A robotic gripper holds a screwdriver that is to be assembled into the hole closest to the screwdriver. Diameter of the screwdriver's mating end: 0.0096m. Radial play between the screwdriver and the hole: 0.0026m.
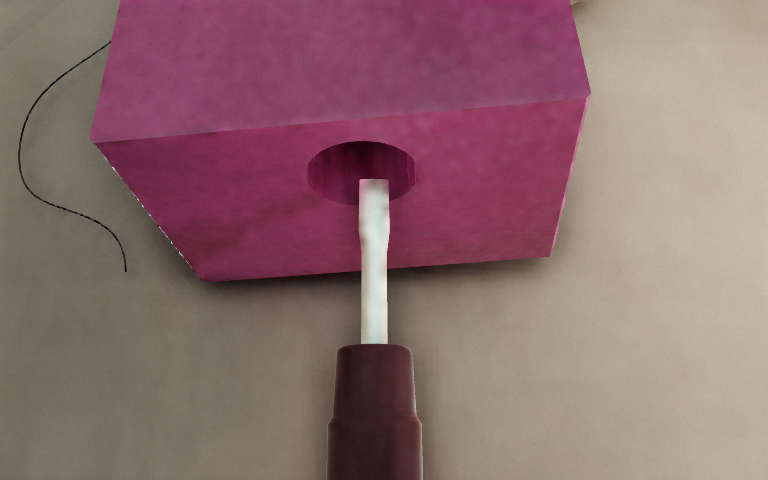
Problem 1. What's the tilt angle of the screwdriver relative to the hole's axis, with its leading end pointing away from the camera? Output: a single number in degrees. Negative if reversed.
-12

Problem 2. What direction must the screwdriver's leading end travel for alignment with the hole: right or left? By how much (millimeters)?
left, 2 mm

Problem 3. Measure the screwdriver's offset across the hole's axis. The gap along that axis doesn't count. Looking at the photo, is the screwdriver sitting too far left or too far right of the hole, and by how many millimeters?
Too far right, 2 mm

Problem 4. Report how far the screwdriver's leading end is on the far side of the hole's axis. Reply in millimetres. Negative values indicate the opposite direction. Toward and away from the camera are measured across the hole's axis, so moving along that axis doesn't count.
0

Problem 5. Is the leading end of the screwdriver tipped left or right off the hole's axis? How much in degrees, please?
right, 1°

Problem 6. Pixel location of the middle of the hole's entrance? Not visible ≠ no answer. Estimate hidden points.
[362, 175]

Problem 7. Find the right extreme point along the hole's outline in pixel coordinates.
[418, 174]

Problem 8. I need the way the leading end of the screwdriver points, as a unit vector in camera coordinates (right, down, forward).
[-0.01, -0.96, 0.29]

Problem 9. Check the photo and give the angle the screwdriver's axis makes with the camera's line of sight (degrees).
68°

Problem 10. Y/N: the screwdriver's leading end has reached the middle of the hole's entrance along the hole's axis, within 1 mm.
yes

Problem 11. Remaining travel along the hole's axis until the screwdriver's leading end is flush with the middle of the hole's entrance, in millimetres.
1 mm

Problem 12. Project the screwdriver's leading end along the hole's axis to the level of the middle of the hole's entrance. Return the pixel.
[373, 176]

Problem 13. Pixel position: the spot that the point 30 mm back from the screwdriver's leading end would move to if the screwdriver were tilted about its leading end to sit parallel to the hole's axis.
[380, 406]
